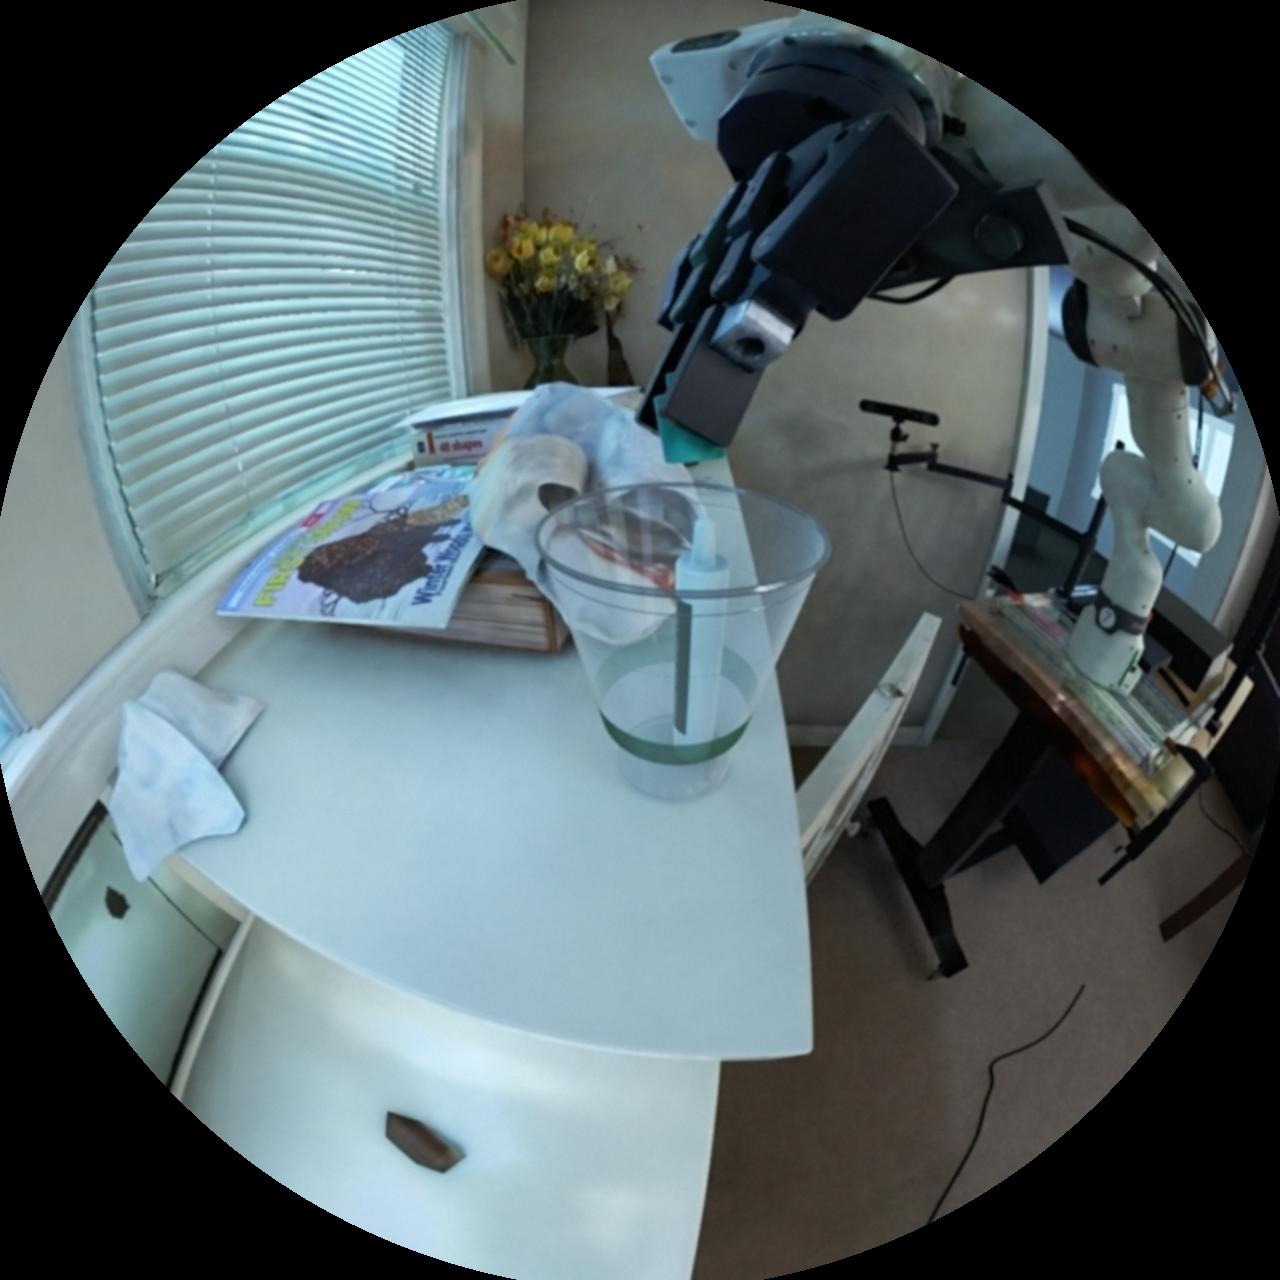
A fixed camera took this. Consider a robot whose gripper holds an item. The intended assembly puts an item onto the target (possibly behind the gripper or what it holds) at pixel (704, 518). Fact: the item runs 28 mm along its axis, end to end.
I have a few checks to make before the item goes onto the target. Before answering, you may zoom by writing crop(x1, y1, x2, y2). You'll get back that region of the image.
crop(630, 430, 740, 540)
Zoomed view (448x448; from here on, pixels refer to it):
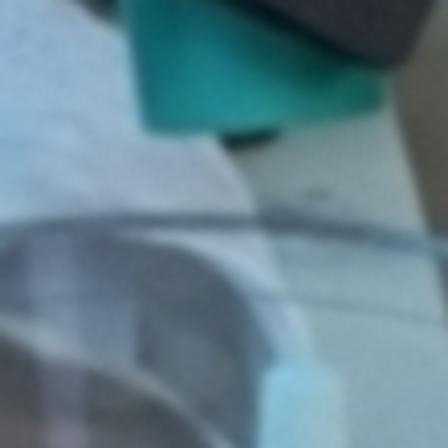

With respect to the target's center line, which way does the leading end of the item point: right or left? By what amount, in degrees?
9° right

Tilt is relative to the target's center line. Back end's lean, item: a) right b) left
b

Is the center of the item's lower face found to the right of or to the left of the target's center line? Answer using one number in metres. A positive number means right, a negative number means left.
-0.0037

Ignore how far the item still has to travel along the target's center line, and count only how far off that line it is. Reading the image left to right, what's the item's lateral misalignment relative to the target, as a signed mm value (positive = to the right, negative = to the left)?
-3.7 mm

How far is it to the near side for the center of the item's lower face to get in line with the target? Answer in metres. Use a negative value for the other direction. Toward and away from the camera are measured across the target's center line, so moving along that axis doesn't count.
-0.0006

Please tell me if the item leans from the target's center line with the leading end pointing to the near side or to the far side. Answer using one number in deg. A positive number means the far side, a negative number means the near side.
-10
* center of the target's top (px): (305, 360)
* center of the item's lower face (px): (266, 125)
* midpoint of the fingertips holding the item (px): (193, 12)
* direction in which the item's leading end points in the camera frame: [0.14, 0.90, 0.41]
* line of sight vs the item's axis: 87°
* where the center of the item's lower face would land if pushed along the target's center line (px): (258, 361)
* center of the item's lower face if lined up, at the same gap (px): (315, 125)
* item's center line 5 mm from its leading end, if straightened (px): (267, 60)
